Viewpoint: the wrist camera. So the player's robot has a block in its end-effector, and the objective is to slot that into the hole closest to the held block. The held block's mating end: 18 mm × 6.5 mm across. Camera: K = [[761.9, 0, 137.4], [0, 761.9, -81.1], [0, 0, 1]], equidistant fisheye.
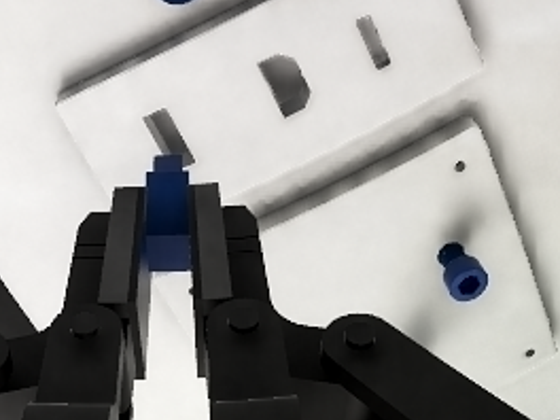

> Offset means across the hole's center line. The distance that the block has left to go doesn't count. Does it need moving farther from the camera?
Yes.

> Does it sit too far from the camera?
No.

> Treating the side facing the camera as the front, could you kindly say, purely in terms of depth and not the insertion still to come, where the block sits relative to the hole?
In front of it

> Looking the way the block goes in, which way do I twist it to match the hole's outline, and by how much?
Counterclockwise, 25°

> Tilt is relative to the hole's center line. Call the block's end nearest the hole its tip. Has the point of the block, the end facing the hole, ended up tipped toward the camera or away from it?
Toward the camera
